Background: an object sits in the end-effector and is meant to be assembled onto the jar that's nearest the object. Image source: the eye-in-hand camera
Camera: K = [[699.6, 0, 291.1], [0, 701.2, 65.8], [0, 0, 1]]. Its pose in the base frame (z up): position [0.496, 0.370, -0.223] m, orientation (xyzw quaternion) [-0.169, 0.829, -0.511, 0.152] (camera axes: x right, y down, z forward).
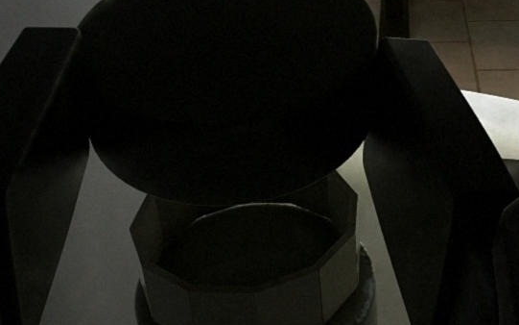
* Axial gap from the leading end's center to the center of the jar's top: 20.8 mm

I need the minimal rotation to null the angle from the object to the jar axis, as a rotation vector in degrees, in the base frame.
[9, 6, 0]

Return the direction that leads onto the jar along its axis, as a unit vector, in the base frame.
[0.00, 0.00, -1.00]

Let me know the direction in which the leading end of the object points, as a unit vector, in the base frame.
[0.10, -0.16, -0.98]
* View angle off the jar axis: 53°
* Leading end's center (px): (232,103)
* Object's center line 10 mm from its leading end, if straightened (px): (225,44)

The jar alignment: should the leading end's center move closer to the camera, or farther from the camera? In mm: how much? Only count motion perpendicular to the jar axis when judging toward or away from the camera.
0.1 mm farther

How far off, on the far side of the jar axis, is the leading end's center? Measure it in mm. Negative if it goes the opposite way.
-0.1
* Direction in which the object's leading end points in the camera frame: [0.06, 0.80, 0.60]

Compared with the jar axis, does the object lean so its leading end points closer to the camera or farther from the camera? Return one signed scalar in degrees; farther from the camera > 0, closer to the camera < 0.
11

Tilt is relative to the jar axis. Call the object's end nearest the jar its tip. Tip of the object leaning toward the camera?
No
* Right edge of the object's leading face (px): (372,82)
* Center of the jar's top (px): (244,211)
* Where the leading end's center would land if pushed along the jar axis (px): (247,211)

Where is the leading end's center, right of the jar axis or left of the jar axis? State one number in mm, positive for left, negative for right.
-0.4

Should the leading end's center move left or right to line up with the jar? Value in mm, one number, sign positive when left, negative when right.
0.4
